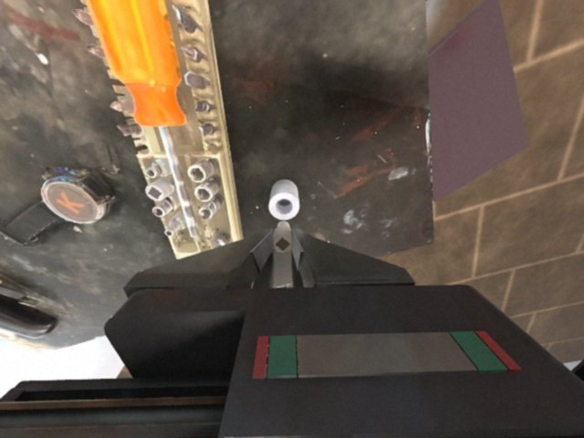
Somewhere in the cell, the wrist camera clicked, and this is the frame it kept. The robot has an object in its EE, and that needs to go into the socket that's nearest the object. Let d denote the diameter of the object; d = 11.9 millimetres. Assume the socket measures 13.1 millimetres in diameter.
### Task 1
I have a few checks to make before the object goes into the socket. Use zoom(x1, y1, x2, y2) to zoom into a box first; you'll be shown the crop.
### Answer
zoom(230, 180, 330, 280)
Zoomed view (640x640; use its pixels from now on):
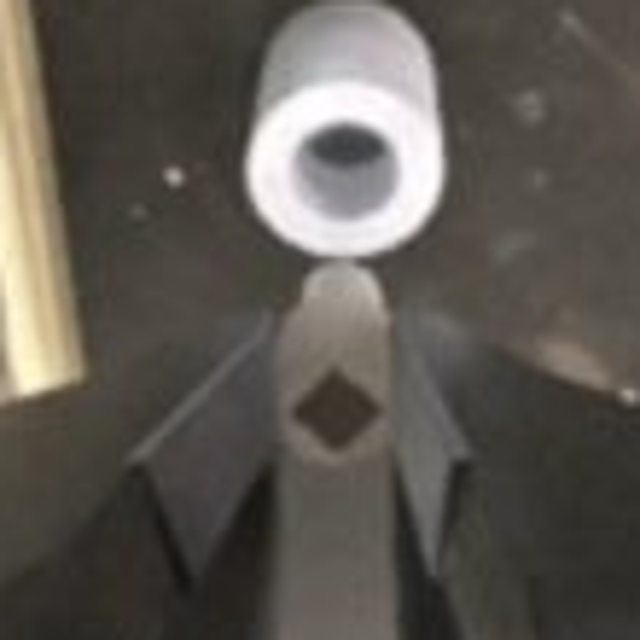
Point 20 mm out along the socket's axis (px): (341, 257)
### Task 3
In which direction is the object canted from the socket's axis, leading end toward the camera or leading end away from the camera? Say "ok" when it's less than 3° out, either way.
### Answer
Away
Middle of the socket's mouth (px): (344, 173)
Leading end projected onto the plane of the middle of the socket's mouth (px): (344, 217)
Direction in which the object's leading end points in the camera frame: [-0.02, -0.39, 0.92]
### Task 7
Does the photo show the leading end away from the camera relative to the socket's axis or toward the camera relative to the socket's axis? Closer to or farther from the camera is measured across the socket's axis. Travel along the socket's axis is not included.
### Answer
Away
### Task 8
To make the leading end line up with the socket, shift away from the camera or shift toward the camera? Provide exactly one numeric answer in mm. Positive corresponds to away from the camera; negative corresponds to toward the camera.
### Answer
-6.0
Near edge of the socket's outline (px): (346, 122)
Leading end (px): (341, 295)
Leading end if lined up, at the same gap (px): (341, 248)
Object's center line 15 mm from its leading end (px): (338, 359)
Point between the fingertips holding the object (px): (338, 375)
